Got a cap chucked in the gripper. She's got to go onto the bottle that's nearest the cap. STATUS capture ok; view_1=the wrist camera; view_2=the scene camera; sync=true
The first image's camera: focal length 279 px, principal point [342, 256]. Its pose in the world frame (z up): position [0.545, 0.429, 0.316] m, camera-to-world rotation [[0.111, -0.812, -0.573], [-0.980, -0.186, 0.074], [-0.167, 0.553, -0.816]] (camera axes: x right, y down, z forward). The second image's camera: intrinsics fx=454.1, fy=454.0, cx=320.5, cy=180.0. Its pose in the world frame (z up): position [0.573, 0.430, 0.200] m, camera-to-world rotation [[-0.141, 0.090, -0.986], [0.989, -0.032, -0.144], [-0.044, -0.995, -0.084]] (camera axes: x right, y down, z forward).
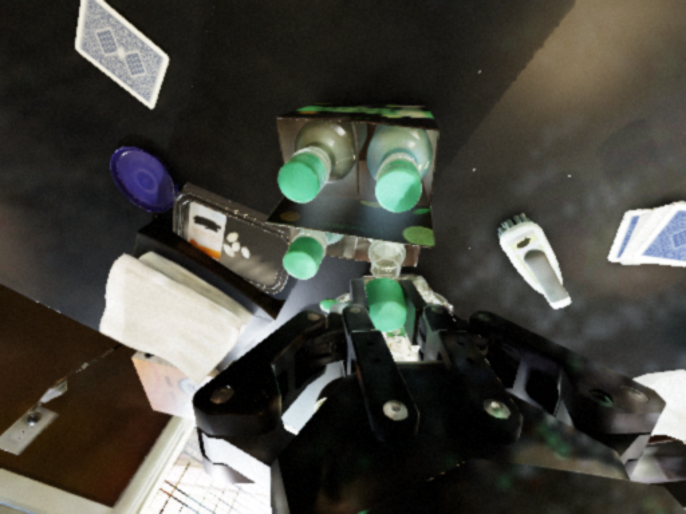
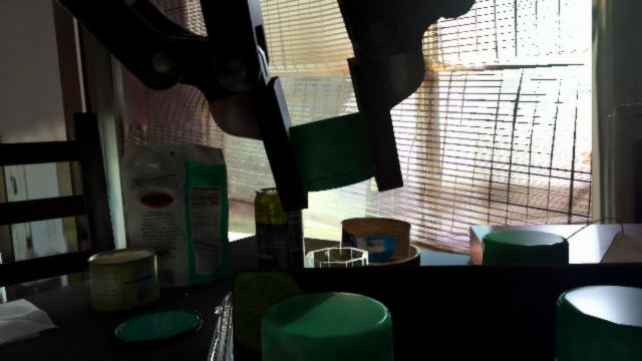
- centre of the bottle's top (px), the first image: [385, 269]
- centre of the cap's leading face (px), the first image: [381, 294]
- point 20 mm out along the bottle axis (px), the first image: [384, 289]
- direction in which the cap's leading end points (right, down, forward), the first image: [0.00, -0.52, 0.85]
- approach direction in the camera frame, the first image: [0.17, -0.55, 0.82]
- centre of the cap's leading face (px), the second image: [337, 182]
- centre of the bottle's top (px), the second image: [336, 254]
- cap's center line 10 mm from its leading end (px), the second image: [330, 150]
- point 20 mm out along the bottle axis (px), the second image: [334, 190]
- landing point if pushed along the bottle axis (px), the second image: [340, 253]
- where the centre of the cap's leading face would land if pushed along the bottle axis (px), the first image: [383, 271]

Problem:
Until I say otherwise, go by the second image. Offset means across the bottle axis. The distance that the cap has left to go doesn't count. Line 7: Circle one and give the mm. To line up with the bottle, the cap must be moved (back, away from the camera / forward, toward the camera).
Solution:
Forward, toward the camera, 1.8 mm

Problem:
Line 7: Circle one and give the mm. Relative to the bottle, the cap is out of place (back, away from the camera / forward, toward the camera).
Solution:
Back, away from the camera, 1.8 mm

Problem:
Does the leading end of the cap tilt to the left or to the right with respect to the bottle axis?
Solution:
right

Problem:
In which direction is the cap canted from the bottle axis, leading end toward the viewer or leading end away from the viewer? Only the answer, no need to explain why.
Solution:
away

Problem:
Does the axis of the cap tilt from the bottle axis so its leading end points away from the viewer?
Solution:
yes

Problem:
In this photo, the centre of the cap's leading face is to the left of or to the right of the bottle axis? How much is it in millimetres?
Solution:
1.2 mm right

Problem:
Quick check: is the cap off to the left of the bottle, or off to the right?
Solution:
It's off to the right.
